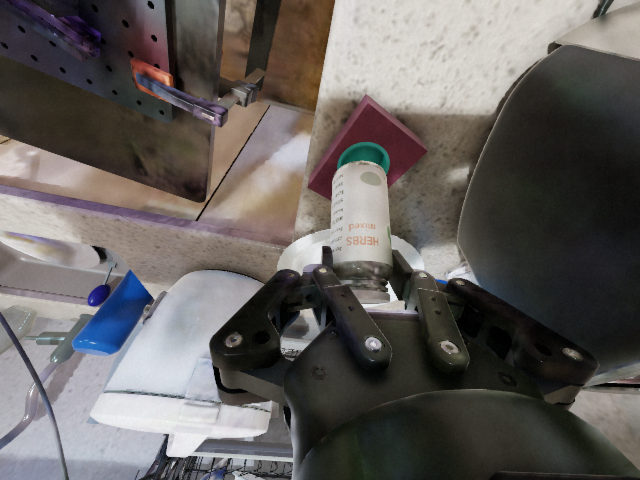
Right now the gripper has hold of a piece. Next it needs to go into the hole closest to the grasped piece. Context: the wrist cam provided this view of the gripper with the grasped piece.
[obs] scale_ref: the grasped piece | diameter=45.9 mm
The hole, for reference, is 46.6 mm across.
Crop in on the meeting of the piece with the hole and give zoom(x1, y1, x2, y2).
zoom(200, 30, 520, 350)
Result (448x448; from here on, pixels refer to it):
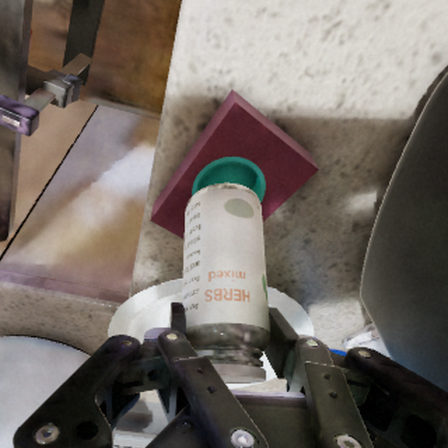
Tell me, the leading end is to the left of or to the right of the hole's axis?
left
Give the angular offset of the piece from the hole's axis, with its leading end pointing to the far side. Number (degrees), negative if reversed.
-20
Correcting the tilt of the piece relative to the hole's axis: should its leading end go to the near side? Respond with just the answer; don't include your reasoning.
no
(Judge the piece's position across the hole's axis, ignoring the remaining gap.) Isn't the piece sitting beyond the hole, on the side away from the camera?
No
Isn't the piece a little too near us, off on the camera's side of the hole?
Yes
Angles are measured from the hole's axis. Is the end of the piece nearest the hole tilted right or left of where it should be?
right
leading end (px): [222, 205]
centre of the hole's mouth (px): [228, 192]
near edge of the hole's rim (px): [225, 161]
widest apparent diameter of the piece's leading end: 71 px
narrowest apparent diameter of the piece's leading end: 44 px
